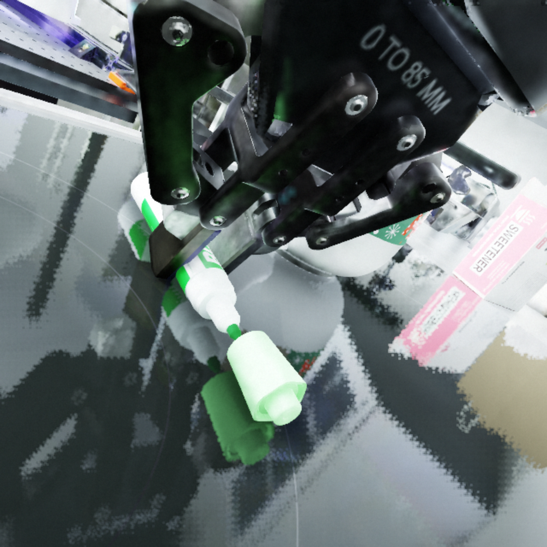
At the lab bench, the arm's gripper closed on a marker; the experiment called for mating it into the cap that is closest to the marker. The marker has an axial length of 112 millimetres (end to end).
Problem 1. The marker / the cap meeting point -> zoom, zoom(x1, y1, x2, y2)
zoom(190, 270, 310, 390)
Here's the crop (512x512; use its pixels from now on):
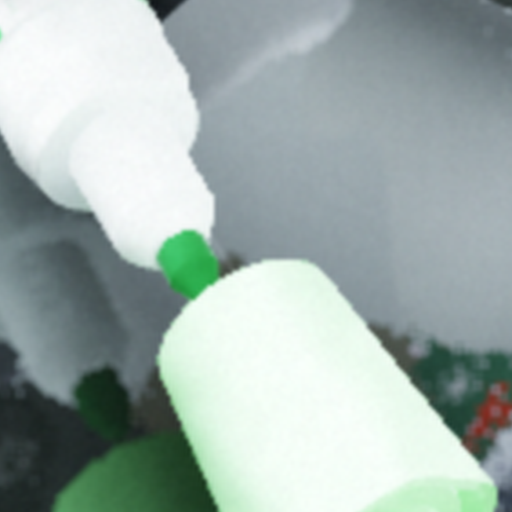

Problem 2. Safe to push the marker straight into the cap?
Yes. It's lined up and straight, so push it straight in.

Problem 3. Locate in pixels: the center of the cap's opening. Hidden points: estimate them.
[246, 329]

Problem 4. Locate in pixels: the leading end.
[210, 300]

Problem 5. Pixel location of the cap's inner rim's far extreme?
[270, 371]

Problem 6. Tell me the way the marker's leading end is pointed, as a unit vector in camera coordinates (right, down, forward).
[0.47, 0.60, -0.64]
